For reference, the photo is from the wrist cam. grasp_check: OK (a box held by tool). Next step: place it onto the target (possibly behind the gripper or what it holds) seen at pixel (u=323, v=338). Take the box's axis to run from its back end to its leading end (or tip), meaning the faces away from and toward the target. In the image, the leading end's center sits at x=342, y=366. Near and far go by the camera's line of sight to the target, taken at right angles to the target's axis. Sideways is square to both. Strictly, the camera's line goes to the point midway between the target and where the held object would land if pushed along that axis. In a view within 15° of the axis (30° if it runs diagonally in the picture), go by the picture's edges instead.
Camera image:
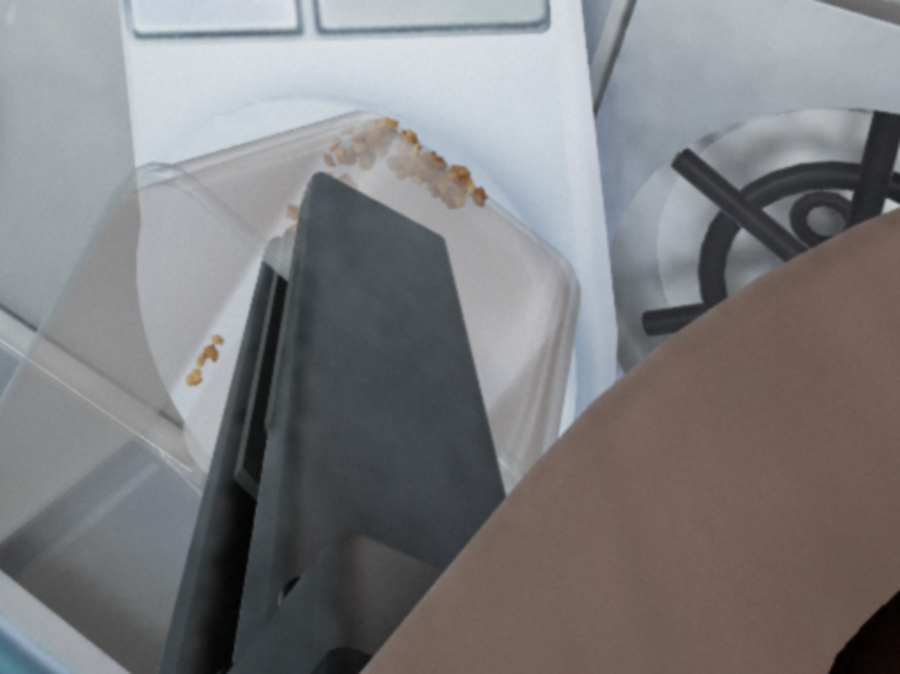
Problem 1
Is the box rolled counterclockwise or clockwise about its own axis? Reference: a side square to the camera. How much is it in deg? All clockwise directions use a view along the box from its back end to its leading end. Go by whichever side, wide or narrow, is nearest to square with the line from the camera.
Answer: Counterclockwise, 4°

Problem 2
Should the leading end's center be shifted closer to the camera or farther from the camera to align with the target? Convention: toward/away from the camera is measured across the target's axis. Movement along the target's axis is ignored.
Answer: Farther

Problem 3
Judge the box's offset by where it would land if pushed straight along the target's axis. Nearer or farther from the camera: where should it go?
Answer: farther

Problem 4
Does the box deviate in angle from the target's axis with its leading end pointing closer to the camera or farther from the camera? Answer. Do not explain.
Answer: Farther

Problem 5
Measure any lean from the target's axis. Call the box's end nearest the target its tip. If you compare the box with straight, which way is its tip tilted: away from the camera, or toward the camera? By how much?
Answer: Away from the camera, 6 degrees
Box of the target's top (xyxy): [135, 102, 569, 565]
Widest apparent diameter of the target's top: 510 px
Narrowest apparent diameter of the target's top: 378 px
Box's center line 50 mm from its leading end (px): x=236, y=489
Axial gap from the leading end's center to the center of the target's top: 0.0151 m
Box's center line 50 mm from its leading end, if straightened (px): x=223, y=503
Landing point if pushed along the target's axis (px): x=368, y=335
